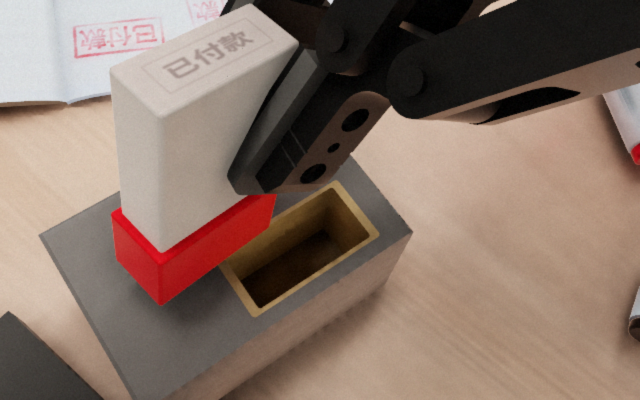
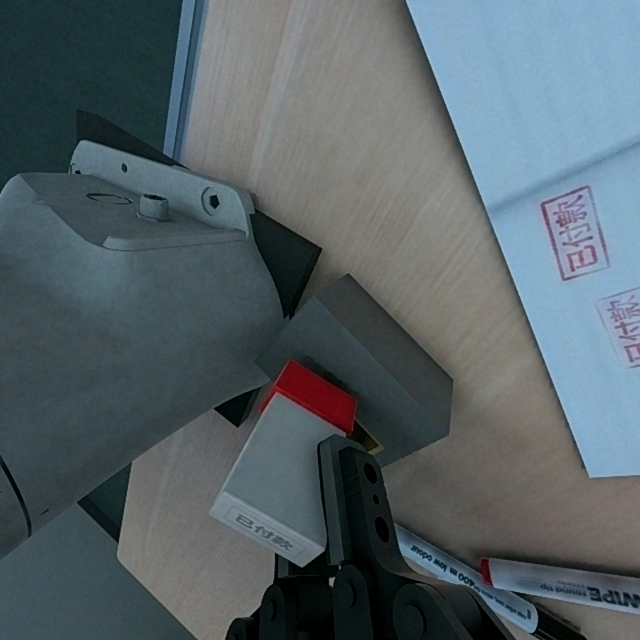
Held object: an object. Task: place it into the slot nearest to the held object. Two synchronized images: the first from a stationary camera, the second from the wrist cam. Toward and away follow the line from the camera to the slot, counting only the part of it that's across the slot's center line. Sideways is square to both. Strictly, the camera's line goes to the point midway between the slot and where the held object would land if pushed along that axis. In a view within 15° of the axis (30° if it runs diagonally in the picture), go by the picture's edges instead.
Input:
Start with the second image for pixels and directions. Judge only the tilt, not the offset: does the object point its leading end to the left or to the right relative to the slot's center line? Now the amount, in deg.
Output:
left, 13°
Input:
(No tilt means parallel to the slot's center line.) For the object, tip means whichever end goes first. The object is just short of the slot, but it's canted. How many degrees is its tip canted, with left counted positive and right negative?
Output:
+13°
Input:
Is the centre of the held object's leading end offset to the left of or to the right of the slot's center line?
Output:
left
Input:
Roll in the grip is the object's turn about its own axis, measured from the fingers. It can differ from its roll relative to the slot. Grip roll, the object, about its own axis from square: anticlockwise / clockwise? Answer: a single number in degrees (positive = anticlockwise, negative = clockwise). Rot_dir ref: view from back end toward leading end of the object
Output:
16
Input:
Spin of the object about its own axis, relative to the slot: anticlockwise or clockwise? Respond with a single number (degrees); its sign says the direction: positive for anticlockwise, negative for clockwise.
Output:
9
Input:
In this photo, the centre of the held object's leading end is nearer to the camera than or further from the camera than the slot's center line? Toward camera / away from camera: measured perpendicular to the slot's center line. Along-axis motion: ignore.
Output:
nearer
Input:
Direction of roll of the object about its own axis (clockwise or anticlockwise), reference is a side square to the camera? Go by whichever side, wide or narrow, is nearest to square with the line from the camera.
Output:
clockwise
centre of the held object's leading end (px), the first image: x=195, y=242
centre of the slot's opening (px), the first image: x=297, y=245
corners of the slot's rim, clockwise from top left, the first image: x=221, y=254, x=332, y=186, x=371, y=236, x=259, y=309
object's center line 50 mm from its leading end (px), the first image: x=205, y=113
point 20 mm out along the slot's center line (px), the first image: x=301, y=217
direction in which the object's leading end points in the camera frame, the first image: [-0.19, 0.58, 0.79]
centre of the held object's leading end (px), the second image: x=315, y=390
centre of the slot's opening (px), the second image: x=341, y=425
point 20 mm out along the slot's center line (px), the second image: x=326, y=452
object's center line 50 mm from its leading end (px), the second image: x=282, y=483
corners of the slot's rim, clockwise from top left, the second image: x=306, y=407, x=327, y=390, x=379, y=445, x=355, y=459
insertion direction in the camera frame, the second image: [0.42, -0.34, 0.84]
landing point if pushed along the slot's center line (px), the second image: x=323, y=380
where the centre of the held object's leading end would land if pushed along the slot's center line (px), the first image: x=199, y=255
